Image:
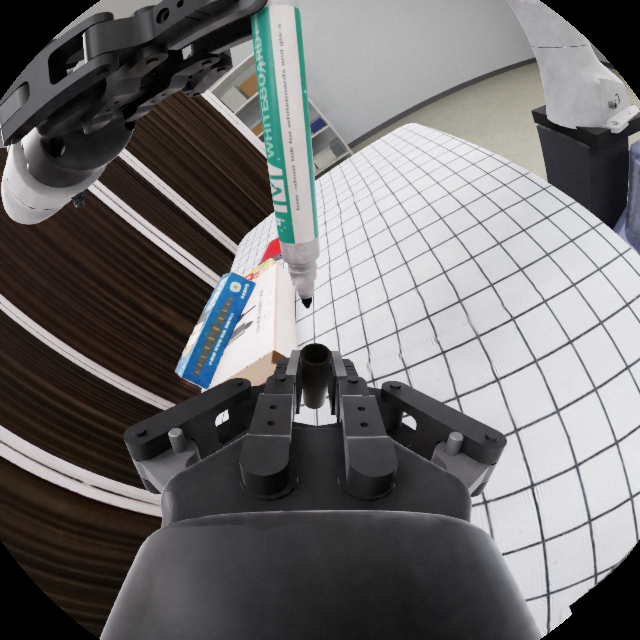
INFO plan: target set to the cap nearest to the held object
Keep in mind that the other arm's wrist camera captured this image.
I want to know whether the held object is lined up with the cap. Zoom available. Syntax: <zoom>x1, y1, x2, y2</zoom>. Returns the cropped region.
<zoom>210, 240, 380, 410</zoom>
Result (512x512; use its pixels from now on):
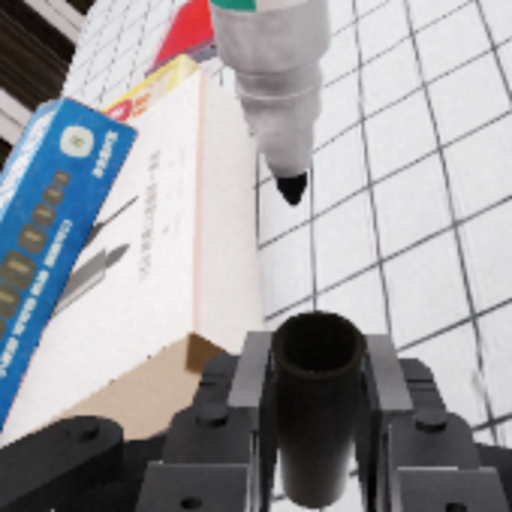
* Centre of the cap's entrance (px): [318, 342]
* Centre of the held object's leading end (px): [294, 205]
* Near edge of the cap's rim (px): [318, 372]
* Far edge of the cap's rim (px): [318, 314]
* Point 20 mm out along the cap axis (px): [321, 252]
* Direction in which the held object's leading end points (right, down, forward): [0.07, 0.75, 0.66]
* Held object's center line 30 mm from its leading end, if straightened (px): [296, 29]

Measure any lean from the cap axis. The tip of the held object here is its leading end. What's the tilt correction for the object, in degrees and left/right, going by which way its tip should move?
6° left

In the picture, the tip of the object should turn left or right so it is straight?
left

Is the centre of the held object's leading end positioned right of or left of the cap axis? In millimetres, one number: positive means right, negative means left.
-4

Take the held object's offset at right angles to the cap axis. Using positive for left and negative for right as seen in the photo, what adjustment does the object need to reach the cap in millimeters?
-4 mm

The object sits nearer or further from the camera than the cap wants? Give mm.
Further, 8 mm.

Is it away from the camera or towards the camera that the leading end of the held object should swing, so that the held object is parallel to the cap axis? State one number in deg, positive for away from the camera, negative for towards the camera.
-1
